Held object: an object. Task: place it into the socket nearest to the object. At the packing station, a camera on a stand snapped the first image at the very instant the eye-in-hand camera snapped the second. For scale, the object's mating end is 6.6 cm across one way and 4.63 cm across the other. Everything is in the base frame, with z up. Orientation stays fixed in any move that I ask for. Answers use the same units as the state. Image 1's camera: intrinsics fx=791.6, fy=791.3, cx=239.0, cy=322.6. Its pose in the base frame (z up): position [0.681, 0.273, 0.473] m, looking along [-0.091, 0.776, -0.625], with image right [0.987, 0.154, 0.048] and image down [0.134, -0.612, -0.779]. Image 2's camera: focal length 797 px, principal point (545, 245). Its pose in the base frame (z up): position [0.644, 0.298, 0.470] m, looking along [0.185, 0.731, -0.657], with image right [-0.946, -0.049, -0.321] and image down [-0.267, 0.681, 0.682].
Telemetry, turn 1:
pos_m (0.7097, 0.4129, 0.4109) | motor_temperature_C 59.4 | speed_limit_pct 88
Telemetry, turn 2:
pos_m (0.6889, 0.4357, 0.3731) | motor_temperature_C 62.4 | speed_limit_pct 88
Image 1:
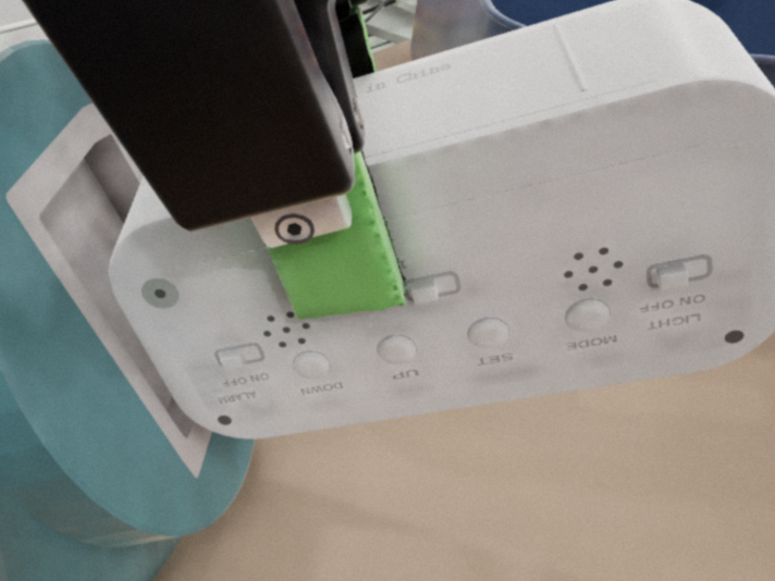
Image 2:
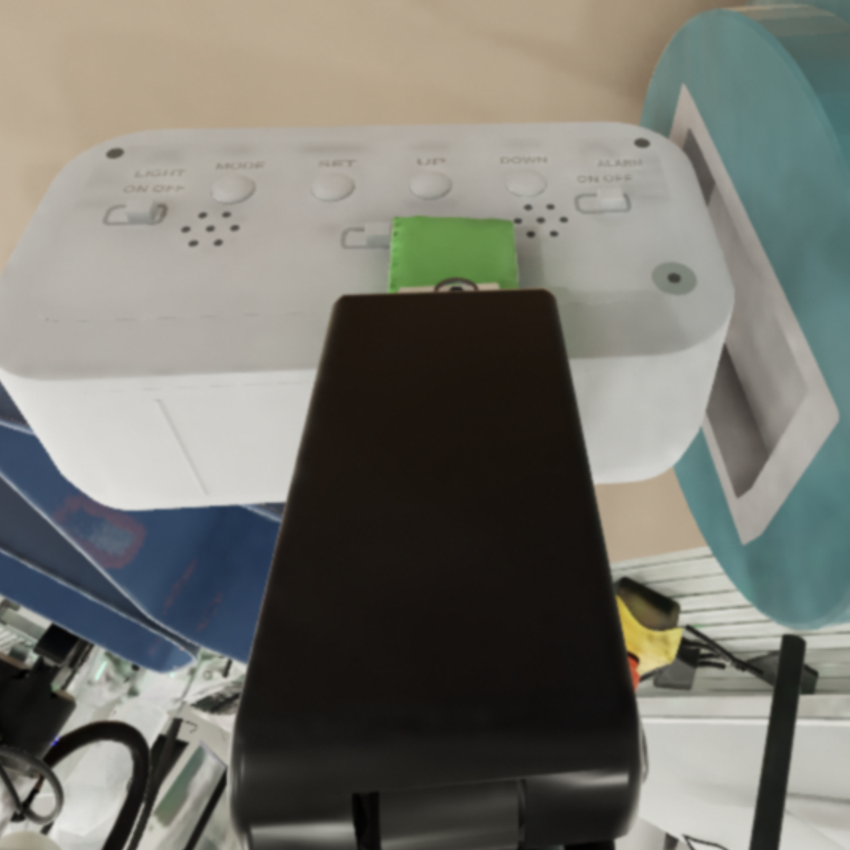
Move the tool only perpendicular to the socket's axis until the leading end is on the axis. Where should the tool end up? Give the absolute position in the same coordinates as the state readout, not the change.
(0.6862, 0.4369, 0.3778)
